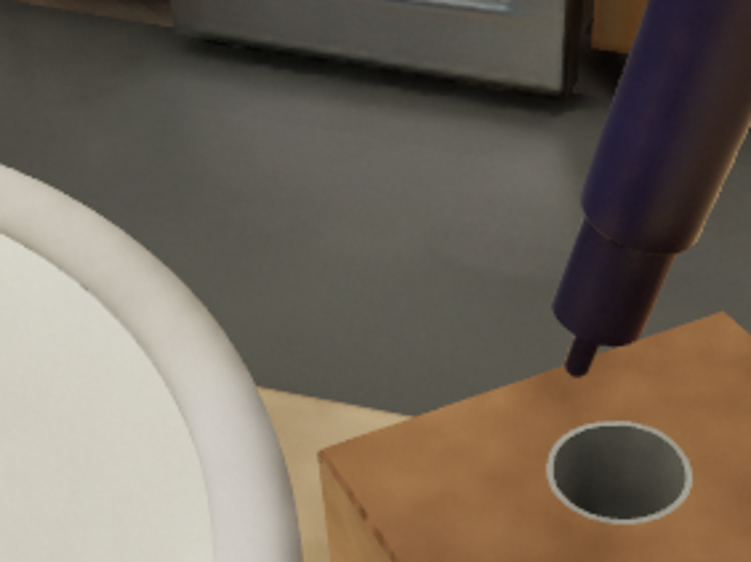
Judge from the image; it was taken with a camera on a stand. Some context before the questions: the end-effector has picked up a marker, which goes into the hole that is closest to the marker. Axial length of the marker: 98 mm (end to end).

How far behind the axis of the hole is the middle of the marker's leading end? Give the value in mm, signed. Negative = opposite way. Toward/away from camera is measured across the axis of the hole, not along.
0.7
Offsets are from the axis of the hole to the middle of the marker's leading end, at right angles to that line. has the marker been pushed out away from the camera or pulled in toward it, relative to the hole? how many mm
pushed out away from the camera, 0.7 mm
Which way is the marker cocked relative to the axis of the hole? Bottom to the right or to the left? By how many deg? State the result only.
Left, 15.3°
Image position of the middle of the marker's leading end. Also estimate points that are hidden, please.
[573, 374]
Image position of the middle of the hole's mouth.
[619, 470]
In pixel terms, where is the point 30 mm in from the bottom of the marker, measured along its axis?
[681, 110]
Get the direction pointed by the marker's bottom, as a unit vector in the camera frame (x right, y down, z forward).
[-0.27, 0.69, 0.67]
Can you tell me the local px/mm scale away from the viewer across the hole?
6.3
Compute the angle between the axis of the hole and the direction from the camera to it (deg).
47.8°
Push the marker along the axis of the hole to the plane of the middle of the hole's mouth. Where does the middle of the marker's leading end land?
[568, 461]
